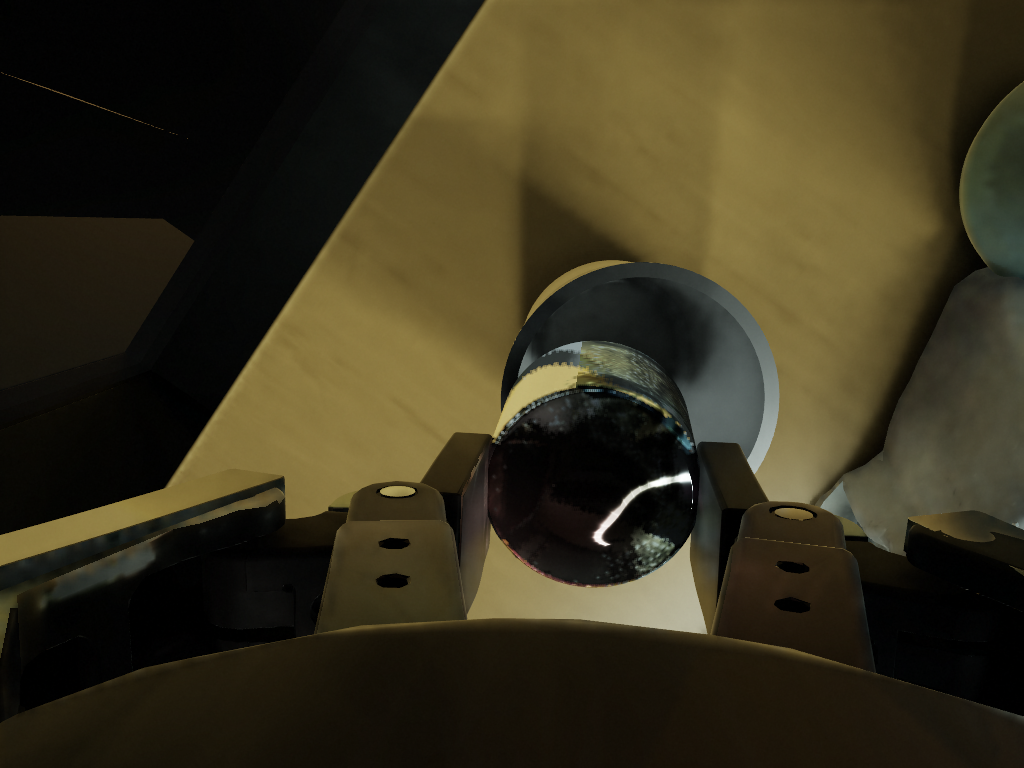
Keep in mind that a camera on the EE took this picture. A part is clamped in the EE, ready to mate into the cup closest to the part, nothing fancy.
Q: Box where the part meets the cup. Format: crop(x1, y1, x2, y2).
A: crop(320, 130, 870, 680)
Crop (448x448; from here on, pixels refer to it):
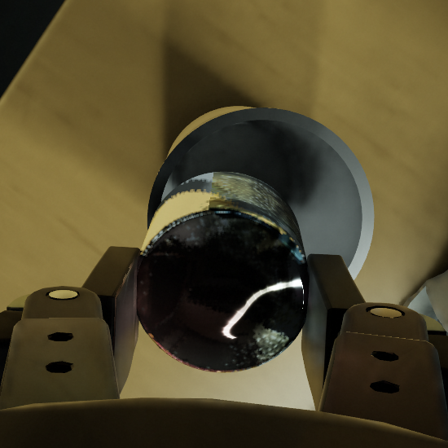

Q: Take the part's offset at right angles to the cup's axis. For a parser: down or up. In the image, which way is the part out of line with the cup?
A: down

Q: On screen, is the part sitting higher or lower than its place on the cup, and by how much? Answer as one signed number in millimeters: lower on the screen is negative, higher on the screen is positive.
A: -4.1 mm

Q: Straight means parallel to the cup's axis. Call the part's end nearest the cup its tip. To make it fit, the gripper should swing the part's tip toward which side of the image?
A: Left

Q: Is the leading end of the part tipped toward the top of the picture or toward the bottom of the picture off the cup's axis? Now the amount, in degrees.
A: 9° up

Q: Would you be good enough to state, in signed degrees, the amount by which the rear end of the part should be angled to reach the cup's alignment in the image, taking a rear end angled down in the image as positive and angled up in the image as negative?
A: -9°
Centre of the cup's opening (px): (259, 221)
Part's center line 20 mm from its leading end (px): (221, 277)
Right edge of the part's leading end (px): (300, 246)
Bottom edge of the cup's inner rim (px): (257, 318)
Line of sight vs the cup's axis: 13°
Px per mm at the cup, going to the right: 3.9
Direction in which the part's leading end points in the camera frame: [0.11, -0.32, 0.94]

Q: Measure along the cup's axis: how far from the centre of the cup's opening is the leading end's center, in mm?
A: Unclear when looking along the axis: roughly 0 to 12 mm. A side view would settle it.
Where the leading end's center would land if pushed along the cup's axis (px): (221, 236)
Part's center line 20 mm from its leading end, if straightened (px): (228, 264)
